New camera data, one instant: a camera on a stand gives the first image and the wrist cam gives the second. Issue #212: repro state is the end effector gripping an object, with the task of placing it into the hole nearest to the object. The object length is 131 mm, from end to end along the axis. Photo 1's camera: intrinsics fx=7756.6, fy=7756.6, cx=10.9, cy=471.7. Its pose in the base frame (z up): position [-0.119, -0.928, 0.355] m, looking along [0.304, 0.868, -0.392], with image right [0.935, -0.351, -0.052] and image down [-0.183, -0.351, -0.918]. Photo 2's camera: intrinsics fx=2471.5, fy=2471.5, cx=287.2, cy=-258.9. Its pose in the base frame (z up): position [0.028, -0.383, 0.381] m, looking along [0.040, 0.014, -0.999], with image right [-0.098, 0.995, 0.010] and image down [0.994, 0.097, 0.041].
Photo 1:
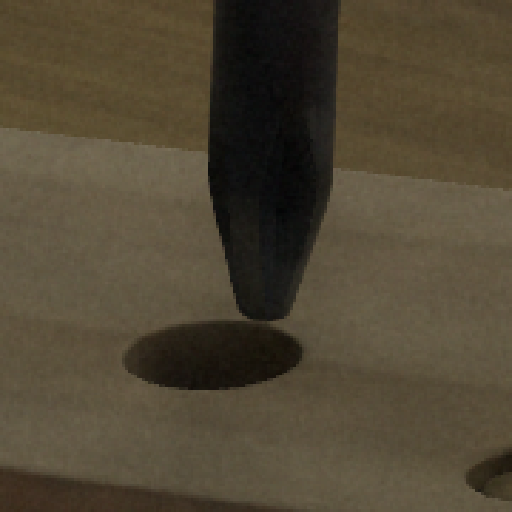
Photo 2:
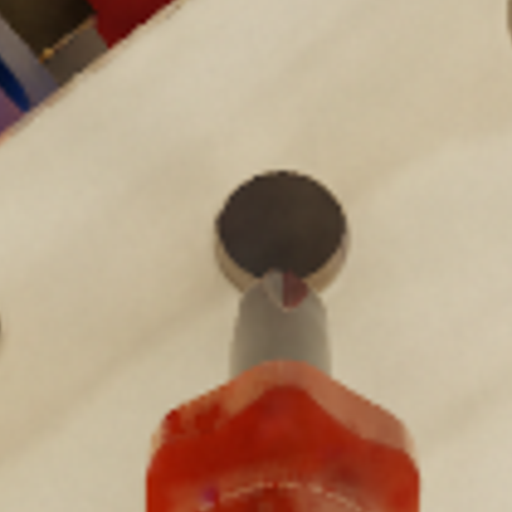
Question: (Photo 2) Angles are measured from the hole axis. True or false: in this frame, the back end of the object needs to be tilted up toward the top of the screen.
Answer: True
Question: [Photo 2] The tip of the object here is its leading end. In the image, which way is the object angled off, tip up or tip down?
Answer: Tip up
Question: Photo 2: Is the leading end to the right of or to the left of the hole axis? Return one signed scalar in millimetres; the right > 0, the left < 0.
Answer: -0.2
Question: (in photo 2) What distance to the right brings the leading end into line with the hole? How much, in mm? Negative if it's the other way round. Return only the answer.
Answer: 0.2
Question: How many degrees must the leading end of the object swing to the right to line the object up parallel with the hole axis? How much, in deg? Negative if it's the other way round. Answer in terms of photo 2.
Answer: 0
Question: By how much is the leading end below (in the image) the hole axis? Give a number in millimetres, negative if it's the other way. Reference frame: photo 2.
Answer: 4.8
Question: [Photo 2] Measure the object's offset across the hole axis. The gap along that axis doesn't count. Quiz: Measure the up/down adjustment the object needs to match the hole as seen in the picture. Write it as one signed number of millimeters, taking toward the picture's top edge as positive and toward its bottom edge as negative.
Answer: +4.8 mm
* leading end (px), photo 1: (264, 315)
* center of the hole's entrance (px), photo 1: (212, 354)
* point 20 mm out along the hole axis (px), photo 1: (201, 127)
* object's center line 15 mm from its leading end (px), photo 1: (271, 143)
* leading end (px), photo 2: (279, 287)
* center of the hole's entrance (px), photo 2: (281, 238)
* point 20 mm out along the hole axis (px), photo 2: (283, 285)
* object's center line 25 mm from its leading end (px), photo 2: (280, 375)
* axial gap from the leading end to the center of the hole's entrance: 2.4 mm
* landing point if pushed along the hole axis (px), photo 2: (279, 281)
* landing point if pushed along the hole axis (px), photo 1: (265, 342)
